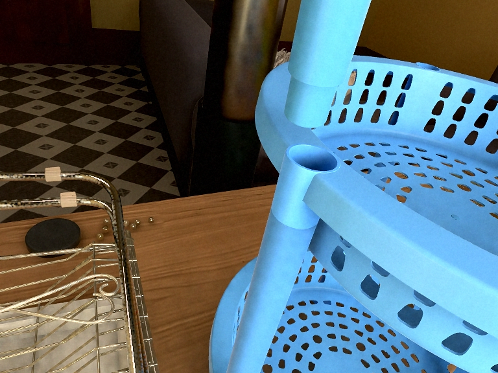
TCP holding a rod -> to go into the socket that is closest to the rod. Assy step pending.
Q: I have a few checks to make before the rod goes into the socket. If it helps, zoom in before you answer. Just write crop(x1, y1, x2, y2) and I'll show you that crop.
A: crop(140, 0, 410, 270)
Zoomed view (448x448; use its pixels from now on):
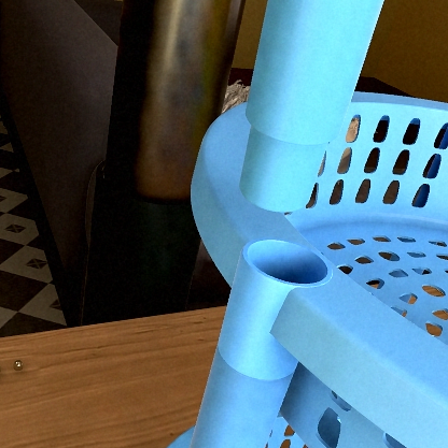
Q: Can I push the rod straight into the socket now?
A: Not yet. Tilt the rod's rear end 9° to the far side, pivoting on its leading end. Move the rod 7.9 mm right and 6.7 mm to the near side. Then guide it straight in.
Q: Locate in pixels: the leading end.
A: (273, 192)
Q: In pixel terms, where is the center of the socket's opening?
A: (287, 260)
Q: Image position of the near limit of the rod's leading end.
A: (267, 211)
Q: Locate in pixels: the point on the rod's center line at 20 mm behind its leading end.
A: (294, 114)
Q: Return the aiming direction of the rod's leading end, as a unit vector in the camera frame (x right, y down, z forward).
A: [-0.12, 0.72, 0.68]
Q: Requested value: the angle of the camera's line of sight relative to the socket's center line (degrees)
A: 62
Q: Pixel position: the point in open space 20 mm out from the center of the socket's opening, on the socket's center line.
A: (312, 184)
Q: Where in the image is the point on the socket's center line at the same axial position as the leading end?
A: (303, 212)
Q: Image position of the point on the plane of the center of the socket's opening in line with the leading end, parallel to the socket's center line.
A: (260, 239)
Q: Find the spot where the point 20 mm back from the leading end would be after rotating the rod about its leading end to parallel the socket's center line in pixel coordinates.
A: (297, 110)
